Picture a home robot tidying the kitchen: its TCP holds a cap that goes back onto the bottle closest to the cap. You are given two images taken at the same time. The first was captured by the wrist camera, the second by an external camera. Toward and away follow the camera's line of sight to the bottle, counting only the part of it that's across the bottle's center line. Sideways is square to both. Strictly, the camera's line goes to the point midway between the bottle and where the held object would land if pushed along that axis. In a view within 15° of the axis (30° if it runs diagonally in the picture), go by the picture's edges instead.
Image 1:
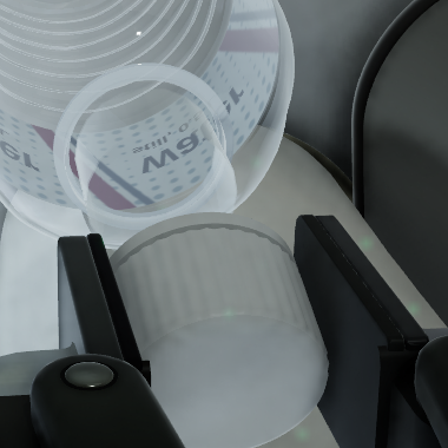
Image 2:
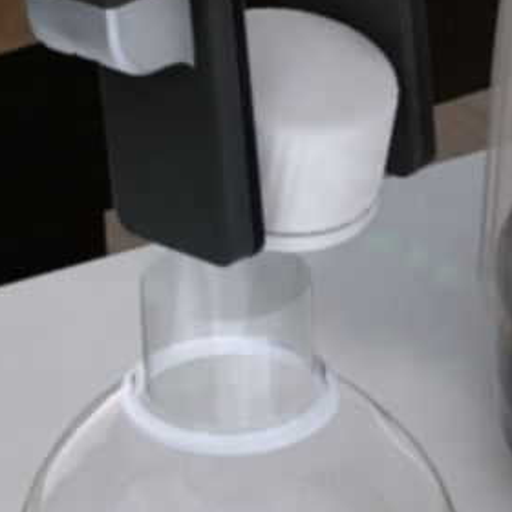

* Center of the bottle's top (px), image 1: [160, 197]
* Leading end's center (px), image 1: [195, 287]
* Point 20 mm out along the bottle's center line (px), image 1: [186, 266]
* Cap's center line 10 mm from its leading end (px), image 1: [210, 342]
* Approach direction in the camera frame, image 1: [-0.03, -0.39, 0.92]
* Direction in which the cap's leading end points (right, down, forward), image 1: [-0.05, -0.59, 0.80]
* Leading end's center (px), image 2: [270, 183]
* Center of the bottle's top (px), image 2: [225, 278]
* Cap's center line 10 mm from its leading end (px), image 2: [282, 120]
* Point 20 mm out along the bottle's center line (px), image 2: [220, 139]
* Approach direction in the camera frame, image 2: [0.04, 0.87, 0.50]
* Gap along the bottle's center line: 15.1 mm
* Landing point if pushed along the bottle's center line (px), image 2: [272, 287]
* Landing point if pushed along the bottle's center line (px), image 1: [176, 234]
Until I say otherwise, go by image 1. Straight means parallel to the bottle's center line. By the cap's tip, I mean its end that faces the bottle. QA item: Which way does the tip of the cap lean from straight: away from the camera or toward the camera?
The tip leans 13.2° toward the camera.
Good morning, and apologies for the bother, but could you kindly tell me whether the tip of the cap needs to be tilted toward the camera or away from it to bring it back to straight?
Away
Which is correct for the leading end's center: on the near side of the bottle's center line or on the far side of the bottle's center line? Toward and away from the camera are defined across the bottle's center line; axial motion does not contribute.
Far side
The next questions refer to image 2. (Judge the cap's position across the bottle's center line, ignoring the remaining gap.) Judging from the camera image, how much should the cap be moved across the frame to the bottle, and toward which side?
6.1 mm toward the left
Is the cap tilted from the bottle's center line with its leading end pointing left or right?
Left
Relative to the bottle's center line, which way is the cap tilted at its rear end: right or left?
Right
